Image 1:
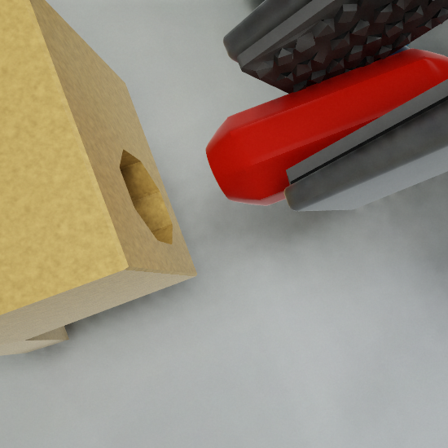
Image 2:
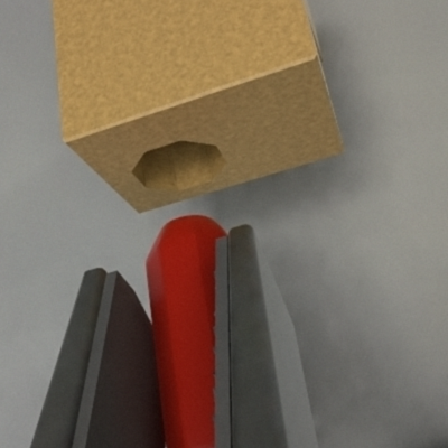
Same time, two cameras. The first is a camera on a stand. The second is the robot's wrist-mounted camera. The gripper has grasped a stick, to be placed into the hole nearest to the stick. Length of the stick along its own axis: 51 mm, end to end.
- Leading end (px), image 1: (218, 174)
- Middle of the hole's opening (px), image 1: (148, 198)
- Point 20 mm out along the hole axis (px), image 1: (247, 164)
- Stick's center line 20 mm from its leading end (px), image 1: (312, 138)
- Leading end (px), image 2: (188, 228)
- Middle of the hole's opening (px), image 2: (179, 167)
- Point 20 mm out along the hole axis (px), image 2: (193, 256)
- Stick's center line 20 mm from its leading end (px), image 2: (203, 323)
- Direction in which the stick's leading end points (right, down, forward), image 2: [-0.13, -0.88, 0.45]
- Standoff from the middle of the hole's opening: 14.0 mm
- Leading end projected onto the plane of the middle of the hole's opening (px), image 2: (179, 167)
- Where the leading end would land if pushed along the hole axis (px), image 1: (148, 198)
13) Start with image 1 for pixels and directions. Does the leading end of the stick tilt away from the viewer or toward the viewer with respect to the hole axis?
Away
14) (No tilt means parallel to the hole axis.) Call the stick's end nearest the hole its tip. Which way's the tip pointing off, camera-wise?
Away from the camera.
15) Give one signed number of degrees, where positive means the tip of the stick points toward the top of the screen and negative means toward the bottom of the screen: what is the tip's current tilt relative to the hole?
-2
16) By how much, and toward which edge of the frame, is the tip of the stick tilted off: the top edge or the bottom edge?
2° toward the bottom edge
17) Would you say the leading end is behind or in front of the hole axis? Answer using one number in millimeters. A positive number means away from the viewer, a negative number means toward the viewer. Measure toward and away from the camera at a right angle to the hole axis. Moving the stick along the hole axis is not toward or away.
-0.1
